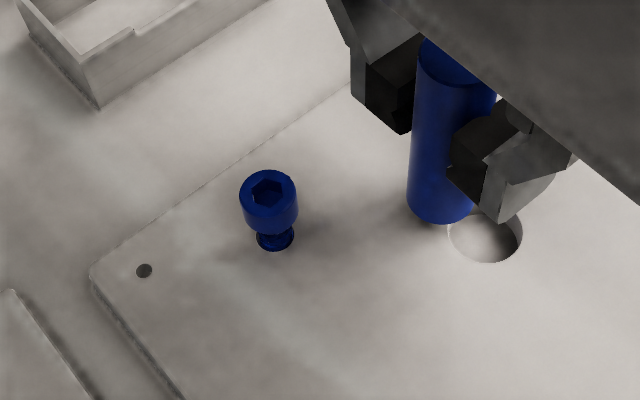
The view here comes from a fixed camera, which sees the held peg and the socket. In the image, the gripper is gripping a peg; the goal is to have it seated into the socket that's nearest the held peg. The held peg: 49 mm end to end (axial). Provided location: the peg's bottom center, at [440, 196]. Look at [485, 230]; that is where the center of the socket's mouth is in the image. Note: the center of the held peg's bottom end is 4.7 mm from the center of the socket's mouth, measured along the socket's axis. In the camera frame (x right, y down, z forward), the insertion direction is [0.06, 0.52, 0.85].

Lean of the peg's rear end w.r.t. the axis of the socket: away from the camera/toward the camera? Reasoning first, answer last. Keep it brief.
If it were straight, the peg would be seen about 32° from end-on
It's seen about 33° from end-on
Its rear end leans 33 - 32 = 1° away from the camera, so its bottom points toward the camera
Answer: Away
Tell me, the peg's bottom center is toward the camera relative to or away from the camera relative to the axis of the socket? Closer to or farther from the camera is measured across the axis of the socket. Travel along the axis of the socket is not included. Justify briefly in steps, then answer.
Bottom at [440, 196], socket at [485, 230]
Gap along the axis ≈ 4.7 mm
Pushed straight in, it lands at [439, 206]
Its miss has a component of 15.7 px away from the camera
Scale that way ≈ 3.63 px/mm
Offset = 15.7 / 3.63 = 4.3 mm
Answer: Away
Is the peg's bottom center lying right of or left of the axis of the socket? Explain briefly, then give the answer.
Bottom at [440, 196], socket at [485, 230]
Gap along the axis ≈ 4.7 mm
Pushed straight in, it lands at [439, 206]
Its miss has a component of 49.1 px left
Scale that way ≈ 4.27 px/mm
Offset = 49.1 / 4.27 = 11.5 mm
Answer: Left
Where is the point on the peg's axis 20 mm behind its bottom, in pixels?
[447, 145]
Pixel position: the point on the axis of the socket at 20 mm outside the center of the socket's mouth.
[494, 184]
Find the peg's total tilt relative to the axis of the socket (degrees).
2
